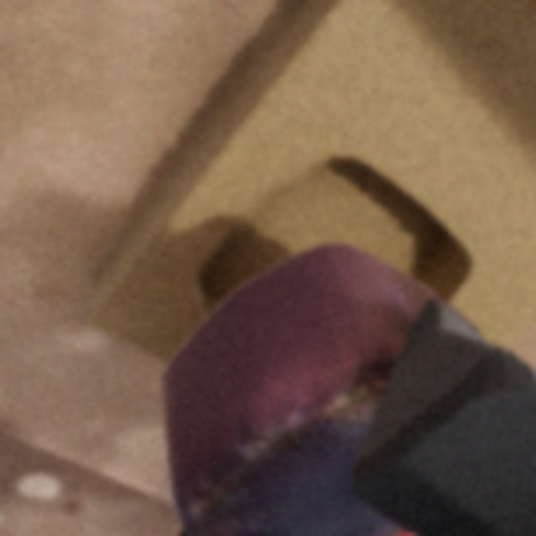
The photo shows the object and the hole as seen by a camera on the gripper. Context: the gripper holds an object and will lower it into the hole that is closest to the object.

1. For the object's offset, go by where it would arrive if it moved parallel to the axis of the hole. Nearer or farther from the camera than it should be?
nearer

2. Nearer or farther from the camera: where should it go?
farther

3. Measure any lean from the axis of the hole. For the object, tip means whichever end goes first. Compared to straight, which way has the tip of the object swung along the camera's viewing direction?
Toward the camera

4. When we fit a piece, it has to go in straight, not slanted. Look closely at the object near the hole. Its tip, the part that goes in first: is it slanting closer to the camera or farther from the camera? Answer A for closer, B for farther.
A

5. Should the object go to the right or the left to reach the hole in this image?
The right

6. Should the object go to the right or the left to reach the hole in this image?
The right
